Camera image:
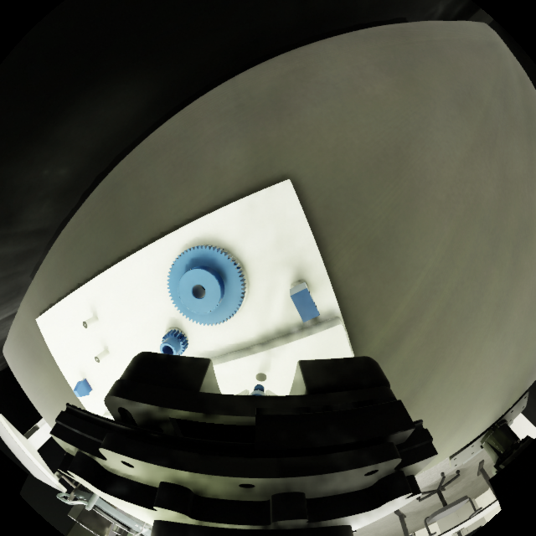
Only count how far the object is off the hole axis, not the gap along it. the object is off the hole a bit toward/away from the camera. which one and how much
away, 3.6 mm

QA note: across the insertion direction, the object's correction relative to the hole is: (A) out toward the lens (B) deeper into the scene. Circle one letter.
A

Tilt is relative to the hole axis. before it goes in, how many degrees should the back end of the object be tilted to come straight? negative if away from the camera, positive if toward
-21°

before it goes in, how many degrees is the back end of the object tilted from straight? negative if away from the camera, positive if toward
+21°

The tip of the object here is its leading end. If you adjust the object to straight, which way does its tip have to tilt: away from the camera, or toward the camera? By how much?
Toward the camera, 21 degrees
